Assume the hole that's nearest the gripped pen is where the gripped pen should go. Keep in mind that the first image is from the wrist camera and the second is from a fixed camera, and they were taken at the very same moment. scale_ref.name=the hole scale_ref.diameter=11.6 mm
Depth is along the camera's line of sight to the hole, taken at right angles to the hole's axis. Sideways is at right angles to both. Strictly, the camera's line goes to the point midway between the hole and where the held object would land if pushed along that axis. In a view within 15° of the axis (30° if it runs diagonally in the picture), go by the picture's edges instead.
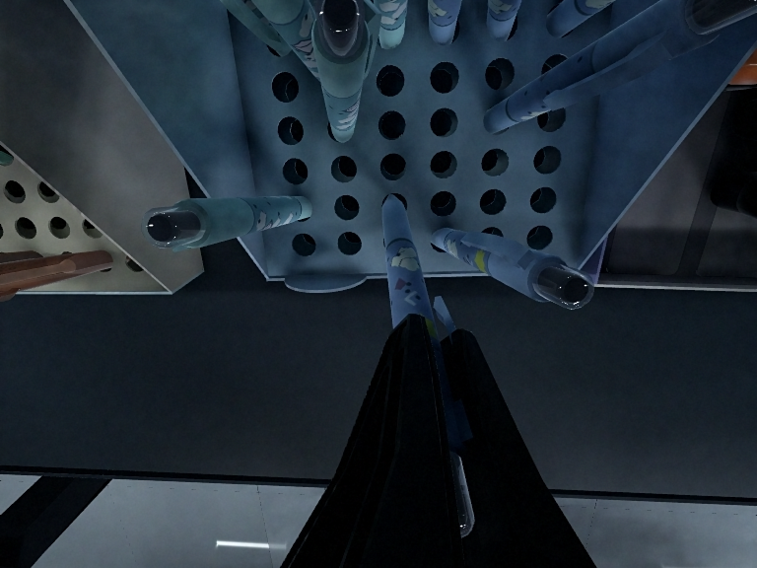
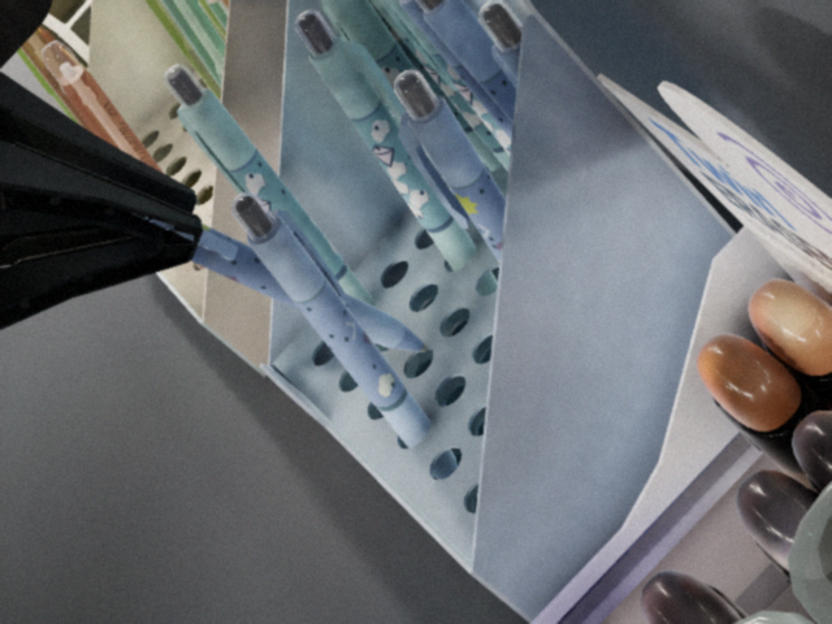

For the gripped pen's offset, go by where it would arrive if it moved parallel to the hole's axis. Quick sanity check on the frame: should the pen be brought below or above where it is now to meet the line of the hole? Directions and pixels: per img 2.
Below
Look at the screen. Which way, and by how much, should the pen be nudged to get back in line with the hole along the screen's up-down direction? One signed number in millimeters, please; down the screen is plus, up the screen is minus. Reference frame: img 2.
+4.6 mm
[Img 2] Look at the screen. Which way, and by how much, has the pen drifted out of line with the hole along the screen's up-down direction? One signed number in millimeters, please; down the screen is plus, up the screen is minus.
-4.6 mm
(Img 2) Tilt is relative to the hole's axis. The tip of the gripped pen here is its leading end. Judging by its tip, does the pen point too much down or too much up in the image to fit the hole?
up
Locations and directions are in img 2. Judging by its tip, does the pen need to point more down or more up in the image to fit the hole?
down
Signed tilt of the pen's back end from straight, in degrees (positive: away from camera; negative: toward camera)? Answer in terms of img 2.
-7°
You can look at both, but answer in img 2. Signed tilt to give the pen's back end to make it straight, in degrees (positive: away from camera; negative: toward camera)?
+7°
